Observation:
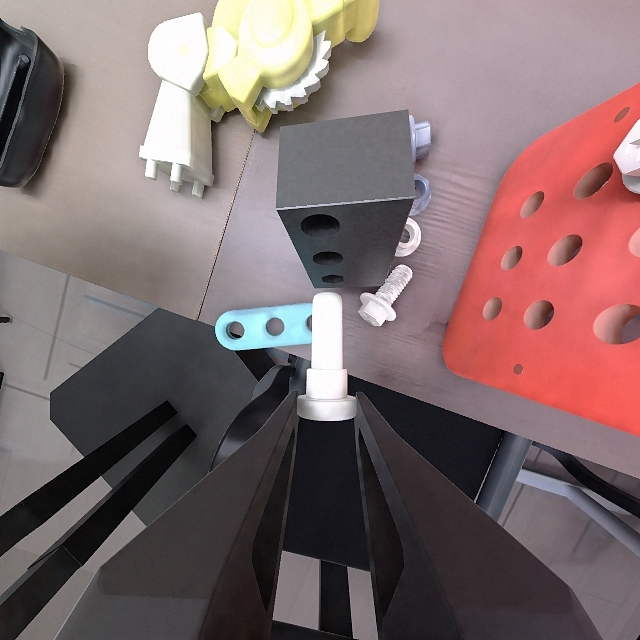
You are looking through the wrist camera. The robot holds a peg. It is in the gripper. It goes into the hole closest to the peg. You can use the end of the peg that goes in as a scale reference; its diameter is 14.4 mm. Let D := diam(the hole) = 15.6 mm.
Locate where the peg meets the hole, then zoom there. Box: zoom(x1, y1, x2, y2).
zoom(210, 150, 450, 390)
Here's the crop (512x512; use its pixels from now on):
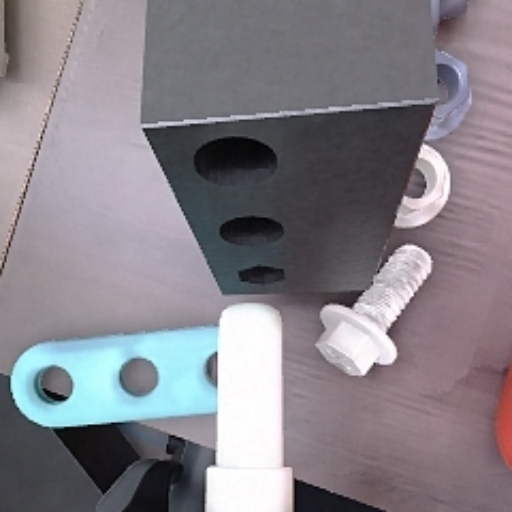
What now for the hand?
It's lined up and straight, so slide it straight in.
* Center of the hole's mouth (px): (251, 232)
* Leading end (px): (250, 309)
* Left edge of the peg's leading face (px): (221, 309)
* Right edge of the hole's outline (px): (284, 232)
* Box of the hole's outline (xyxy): [219, 216, 284, 246]
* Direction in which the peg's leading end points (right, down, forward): [0.01, -0.98, 0.19]
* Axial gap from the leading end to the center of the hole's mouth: 19.6 mm
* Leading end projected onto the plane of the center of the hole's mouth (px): (251, 231)
